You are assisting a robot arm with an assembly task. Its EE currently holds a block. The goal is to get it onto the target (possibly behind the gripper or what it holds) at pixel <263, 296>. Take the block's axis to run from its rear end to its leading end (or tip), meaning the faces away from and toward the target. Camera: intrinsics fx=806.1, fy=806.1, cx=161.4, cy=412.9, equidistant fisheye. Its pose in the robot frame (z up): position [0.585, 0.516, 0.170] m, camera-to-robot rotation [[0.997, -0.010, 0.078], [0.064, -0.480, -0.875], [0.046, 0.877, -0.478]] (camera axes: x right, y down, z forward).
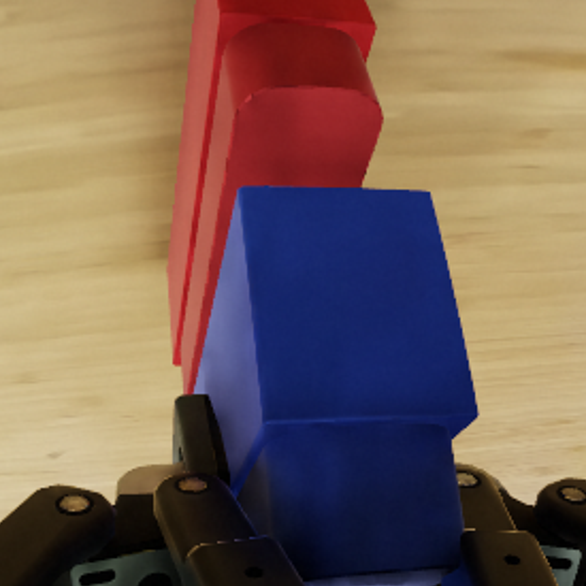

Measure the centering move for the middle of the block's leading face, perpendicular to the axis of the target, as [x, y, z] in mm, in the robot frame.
[0.2, -0.1, 0.0]
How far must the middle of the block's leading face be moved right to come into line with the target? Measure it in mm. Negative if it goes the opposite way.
+0.2
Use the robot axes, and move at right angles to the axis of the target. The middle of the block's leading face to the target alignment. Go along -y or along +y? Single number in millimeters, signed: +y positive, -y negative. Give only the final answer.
-0.1
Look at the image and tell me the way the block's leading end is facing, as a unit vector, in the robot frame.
[-0.01, 0.15, -0.99]
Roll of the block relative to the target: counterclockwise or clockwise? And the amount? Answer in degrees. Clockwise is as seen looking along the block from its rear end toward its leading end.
counterclockwise, 1°
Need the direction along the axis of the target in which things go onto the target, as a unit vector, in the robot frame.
[0.00, 0.00, -1.00]
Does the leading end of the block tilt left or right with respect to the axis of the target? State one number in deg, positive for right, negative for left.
+1
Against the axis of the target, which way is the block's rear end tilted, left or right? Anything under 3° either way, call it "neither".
neither
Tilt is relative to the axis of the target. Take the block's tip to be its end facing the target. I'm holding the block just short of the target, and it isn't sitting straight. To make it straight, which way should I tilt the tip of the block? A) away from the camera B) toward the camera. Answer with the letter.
A
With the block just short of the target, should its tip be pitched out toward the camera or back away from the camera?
Back away from the camera
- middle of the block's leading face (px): (271, 354)
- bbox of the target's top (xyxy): [180, 82, 396, 422]
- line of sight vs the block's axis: 67°
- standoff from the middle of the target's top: 16.1 mm
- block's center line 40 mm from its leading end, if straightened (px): (292, 524)
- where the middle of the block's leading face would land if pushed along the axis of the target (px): (263, 296)
